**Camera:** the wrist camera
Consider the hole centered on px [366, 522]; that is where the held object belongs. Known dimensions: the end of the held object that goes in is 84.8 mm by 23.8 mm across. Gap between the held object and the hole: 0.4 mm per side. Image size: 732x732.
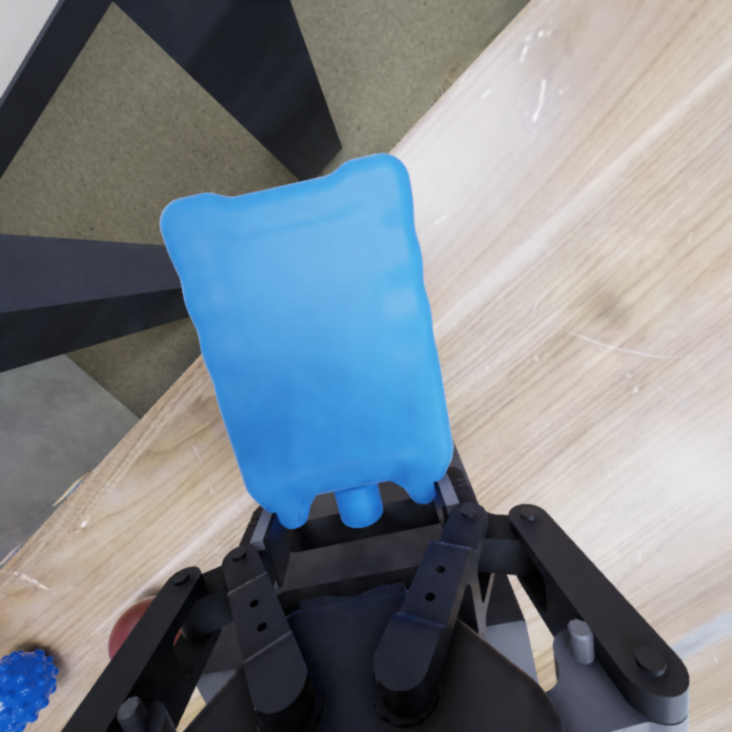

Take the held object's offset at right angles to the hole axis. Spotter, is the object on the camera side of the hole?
Yes

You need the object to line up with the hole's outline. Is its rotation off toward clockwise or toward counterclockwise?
It's off toward counterclockwise.

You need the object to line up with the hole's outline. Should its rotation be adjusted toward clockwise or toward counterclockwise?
It should be adjusted toward clockwise.

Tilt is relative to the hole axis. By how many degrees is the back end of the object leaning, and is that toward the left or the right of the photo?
4°, toward the right.
